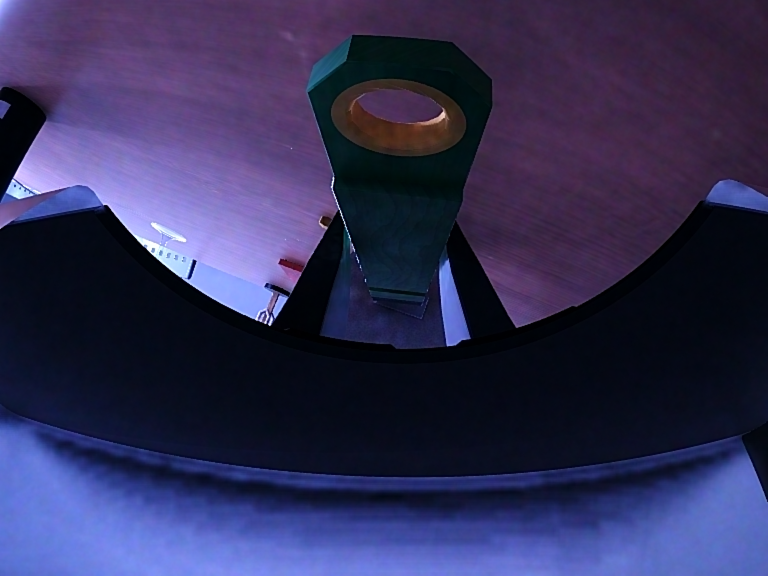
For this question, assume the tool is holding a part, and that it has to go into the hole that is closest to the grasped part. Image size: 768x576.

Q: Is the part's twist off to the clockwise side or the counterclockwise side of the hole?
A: counterclockwise

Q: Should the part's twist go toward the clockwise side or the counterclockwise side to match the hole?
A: clockwise

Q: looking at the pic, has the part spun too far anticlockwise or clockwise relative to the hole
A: anticlockwise

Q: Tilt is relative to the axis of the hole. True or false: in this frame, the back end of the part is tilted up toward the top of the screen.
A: False

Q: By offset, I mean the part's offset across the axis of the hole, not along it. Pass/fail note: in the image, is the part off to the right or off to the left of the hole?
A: Off to the left

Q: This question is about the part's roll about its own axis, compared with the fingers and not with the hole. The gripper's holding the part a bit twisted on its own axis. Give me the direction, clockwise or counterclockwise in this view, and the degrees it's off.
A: Clockwise, 6°

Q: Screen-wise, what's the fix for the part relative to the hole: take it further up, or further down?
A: Take it further down on the screen.

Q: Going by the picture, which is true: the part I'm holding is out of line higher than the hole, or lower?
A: higher
